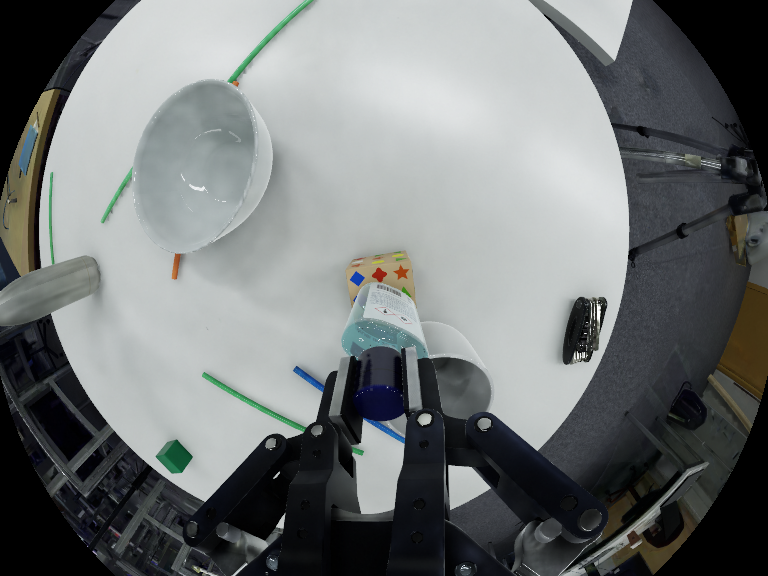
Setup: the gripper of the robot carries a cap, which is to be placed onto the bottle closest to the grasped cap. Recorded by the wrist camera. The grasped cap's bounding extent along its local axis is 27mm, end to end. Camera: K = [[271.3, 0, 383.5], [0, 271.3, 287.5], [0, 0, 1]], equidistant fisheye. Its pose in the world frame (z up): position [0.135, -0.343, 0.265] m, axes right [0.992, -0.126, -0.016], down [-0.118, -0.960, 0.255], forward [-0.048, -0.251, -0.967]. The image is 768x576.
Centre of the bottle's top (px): (385, 357)
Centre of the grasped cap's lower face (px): (381, 364)
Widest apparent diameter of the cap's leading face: 48 px
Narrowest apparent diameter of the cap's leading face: 35 px
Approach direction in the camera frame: [0.02, -0.26, 0.97]
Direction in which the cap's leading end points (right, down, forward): [0.01, -0.44, 0.90]
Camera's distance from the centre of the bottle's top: 14.1 cm
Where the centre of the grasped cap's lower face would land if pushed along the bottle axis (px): (381, 358)
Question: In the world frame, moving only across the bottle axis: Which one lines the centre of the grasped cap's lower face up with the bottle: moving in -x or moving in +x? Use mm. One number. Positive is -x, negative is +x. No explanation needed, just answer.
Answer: -2.1
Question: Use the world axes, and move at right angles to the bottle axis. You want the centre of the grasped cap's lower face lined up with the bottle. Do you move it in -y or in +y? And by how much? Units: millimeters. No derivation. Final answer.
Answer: 0.0 mm
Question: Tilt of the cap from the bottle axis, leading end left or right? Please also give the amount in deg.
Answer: Left, 1 deg
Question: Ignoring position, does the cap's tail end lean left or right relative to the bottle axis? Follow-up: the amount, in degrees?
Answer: Right, 1 deg
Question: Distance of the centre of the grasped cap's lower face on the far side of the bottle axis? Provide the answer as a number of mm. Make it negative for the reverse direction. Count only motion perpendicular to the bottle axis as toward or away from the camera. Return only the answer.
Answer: 0.4
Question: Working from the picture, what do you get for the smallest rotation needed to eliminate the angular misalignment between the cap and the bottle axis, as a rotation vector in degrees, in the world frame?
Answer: [-11, 1, 0]
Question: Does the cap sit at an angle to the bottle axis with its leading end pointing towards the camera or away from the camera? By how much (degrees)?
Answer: Towards, 11 deg
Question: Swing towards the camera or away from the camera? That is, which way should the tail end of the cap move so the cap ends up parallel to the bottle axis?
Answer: Towards
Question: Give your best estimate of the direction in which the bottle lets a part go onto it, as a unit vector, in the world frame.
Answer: [0.00, 0.00, -1.00]
